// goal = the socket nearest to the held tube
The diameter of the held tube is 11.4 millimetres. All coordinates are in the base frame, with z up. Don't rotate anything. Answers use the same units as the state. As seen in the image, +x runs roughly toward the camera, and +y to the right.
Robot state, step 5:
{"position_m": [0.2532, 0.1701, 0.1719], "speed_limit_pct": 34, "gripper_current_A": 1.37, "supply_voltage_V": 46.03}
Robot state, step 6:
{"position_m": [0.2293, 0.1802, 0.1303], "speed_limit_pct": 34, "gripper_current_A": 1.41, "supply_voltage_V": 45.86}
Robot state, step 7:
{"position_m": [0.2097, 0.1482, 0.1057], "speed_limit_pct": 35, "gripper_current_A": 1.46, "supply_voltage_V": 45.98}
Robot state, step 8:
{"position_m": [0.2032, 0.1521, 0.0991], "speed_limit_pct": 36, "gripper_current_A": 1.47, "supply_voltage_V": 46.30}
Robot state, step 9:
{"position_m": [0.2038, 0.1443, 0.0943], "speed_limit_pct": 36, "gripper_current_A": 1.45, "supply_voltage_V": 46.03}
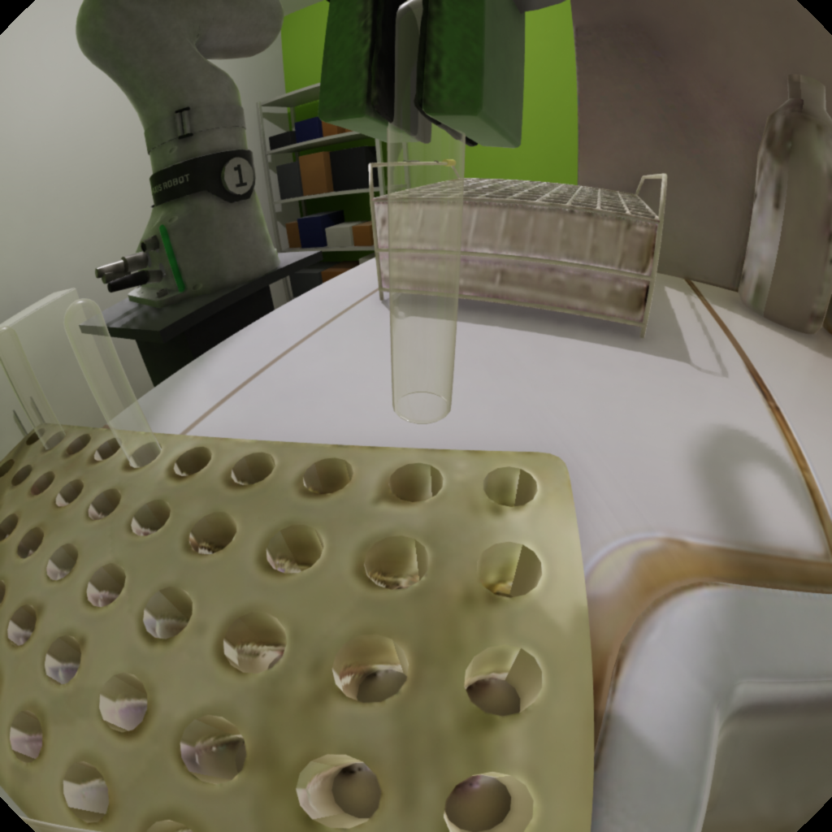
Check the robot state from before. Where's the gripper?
[0.2038, 0.1443, 0.0943]
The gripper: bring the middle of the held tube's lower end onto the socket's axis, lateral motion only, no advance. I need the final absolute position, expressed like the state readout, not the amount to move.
[0.2046, 0.1420, 0.0943]
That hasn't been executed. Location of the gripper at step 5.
[0.2532, 0.1701, 0.1719]
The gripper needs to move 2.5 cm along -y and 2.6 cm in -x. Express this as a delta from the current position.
[-0.0260, -0.0250, 0.0000]
